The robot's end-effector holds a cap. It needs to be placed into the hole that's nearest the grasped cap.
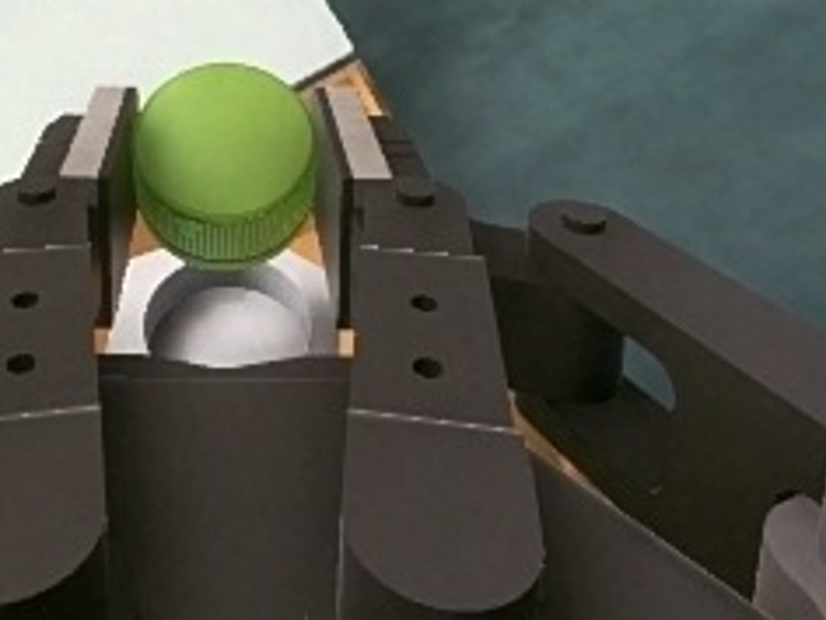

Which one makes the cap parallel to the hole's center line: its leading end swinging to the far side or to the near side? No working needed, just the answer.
near side
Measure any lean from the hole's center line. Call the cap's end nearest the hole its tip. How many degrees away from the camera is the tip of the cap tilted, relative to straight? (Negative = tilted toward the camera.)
17°
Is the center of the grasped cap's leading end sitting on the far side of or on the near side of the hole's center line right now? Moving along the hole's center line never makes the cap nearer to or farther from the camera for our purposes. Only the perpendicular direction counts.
far side
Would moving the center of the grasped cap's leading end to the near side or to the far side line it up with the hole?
near side
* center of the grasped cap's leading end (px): (225, 185)
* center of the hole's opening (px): (227, 320)
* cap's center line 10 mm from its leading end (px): (224, 154)
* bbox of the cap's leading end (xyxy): [136, 109, 314, 271]
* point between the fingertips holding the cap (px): (225, 156)
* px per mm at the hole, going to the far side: 4.6
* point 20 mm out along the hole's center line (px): (225, 243)
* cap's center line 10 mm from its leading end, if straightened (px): (224, 139)
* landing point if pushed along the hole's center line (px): (227, 311)
